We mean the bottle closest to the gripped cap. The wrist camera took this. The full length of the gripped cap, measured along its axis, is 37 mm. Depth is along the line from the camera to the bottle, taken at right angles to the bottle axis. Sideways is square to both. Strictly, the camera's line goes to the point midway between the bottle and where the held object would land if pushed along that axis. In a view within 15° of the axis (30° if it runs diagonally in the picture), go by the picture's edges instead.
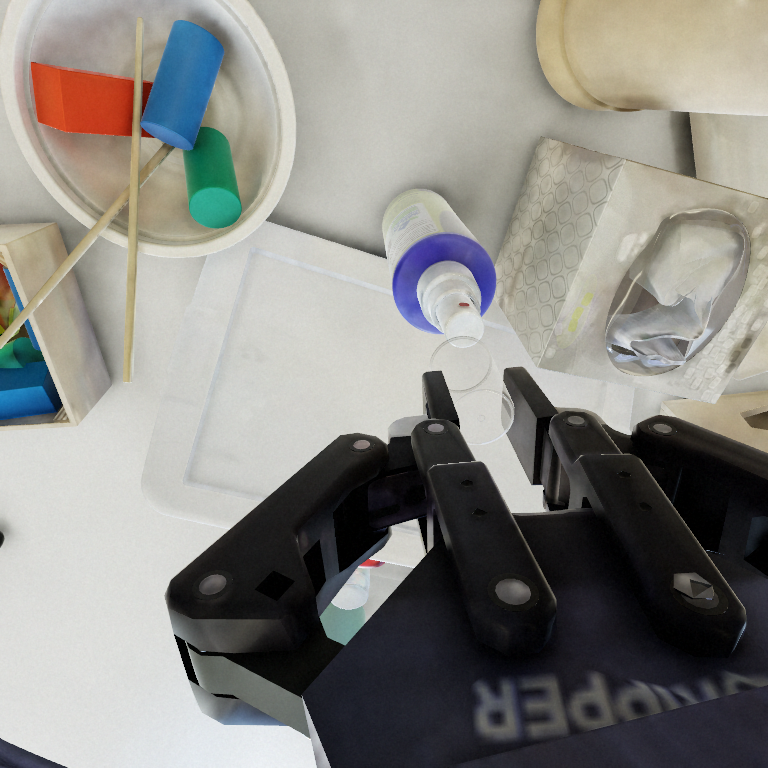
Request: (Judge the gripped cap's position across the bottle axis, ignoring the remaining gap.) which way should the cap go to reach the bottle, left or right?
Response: right
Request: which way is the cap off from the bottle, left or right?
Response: left
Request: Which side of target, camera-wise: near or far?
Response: Far.
